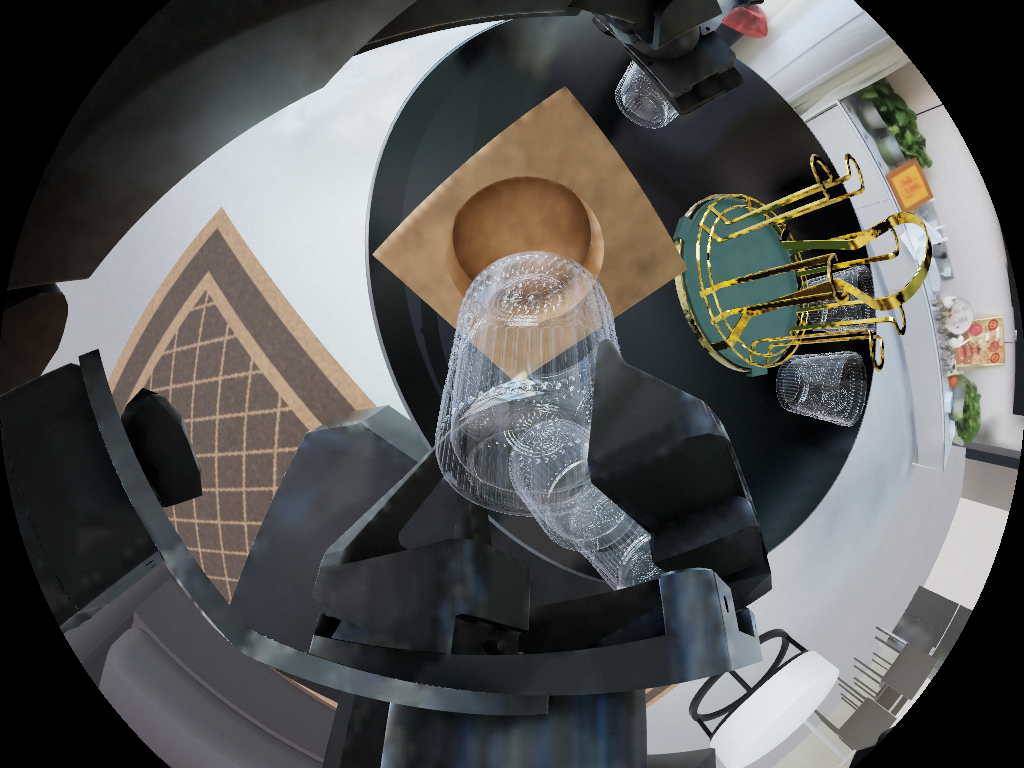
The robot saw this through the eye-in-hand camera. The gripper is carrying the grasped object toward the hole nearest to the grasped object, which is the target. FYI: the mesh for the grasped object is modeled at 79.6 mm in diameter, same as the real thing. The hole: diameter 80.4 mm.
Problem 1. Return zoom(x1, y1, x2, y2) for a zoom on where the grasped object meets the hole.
zoom(270, 20, 750, 500)
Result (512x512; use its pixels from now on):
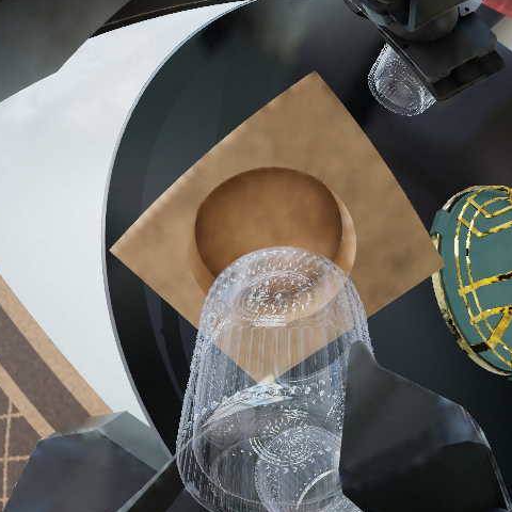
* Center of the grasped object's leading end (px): [283, 320]
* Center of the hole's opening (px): [272, 250]
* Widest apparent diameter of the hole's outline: 169 px
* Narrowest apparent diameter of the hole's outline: 155 px
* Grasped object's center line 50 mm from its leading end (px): [283, 385]
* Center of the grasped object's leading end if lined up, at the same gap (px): [274, 256]

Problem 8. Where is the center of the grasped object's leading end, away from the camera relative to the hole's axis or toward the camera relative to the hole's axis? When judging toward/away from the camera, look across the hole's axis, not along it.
Away
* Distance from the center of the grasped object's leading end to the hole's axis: 34.4 mm
